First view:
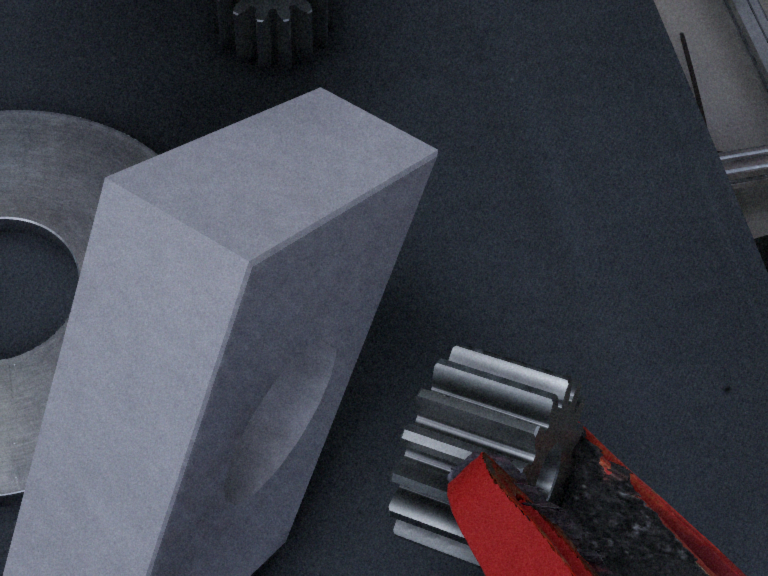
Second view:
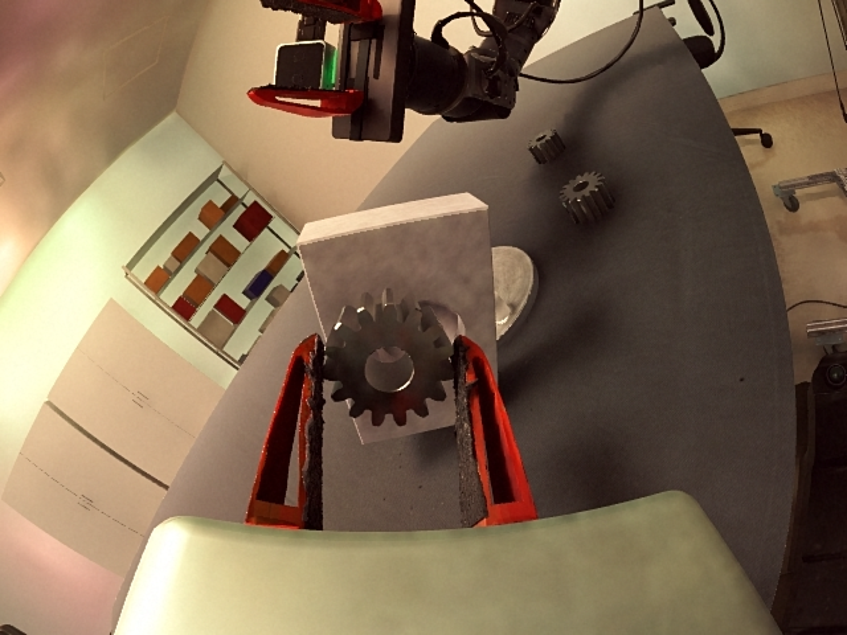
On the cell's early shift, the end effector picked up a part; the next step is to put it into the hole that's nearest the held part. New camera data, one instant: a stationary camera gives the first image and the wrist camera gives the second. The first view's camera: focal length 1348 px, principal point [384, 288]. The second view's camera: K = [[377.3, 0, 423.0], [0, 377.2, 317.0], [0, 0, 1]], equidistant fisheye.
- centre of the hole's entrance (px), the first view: [282, 420]
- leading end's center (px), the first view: [434, 441]
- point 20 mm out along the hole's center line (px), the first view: [353, 464]
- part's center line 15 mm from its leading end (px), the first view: [501, 464]
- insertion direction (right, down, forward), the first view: [-0.84, -0.48, 0.25]
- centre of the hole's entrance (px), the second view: [421, 341]
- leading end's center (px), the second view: [387, 343]
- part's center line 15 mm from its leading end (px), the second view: [388, 358]
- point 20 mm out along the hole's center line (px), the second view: [428, 364]
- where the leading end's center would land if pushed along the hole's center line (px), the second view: [380, 298]
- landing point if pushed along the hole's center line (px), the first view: [282, 350]
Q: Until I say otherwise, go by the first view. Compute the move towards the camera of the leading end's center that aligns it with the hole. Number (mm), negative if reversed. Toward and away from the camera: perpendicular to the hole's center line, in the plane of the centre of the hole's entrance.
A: -28.7
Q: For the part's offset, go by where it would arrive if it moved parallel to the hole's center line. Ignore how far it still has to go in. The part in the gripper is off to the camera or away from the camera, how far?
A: To the camera, 28.7 mm.
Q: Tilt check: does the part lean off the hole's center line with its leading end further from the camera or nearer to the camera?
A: further
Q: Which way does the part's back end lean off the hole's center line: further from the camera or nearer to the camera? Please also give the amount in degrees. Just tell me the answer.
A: nearer, 9°
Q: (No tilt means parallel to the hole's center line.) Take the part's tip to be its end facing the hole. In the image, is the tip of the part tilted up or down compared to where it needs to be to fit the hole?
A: down
